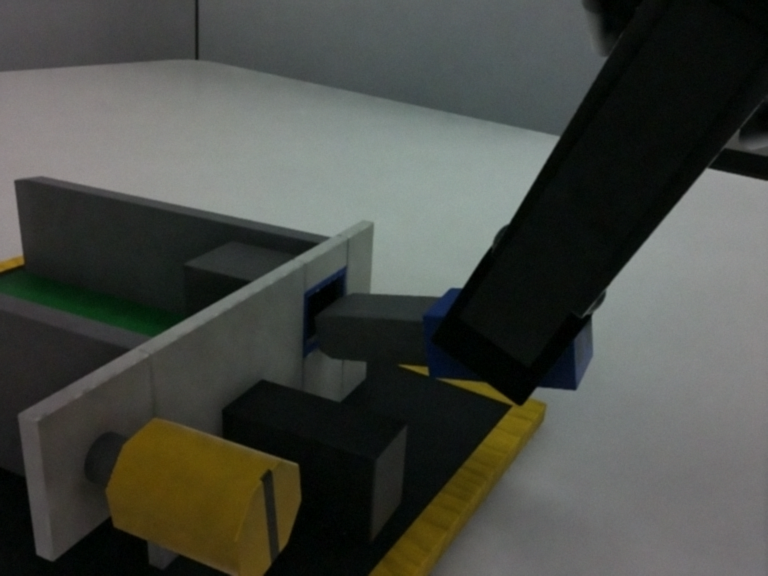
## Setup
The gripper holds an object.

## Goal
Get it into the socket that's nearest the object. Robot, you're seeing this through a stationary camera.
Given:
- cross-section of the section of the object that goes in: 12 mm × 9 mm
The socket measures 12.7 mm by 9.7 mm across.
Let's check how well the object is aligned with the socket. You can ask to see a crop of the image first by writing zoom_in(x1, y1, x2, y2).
zoom_in(190, 190, 420, 420)
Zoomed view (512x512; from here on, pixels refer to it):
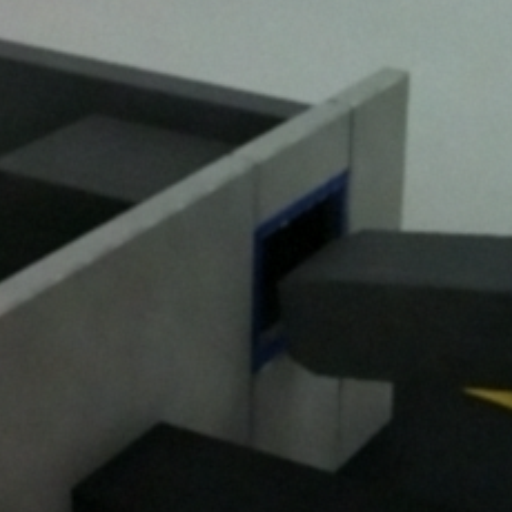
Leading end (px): x=309, y=298
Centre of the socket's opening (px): x=302, y=270
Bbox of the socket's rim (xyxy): [262, 191, 339, 352]
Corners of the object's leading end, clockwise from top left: x=271, y=279, x=332, y=233, x=344, y=316, x=285, y=367
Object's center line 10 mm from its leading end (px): x=412, y=305
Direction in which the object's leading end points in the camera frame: [-0.90, -0.04, 0.43]
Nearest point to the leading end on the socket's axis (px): x=325, y=275
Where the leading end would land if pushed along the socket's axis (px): x=285, y=292

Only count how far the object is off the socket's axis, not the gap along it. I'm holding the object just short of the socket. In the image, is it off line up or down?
down

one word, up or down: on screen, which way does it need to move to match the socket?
up

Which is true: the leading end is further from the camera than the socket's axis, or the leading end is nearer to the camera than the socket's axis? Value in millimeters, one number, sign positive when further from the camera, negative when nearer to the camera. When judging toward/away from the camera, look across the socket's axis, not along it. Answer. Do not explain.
-2.1

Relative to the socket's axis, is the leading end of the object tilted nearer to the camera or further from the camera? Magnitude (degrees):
5 deg further

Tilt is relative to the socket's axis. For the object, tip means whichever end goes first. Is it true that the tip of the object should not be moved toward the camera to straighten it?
No

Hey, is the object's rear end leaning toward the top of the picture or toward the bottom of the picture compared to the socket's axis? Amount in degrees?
9 deg up

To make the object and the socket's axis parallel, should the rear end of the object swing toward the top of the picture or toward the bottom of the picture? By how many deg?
9 deg down
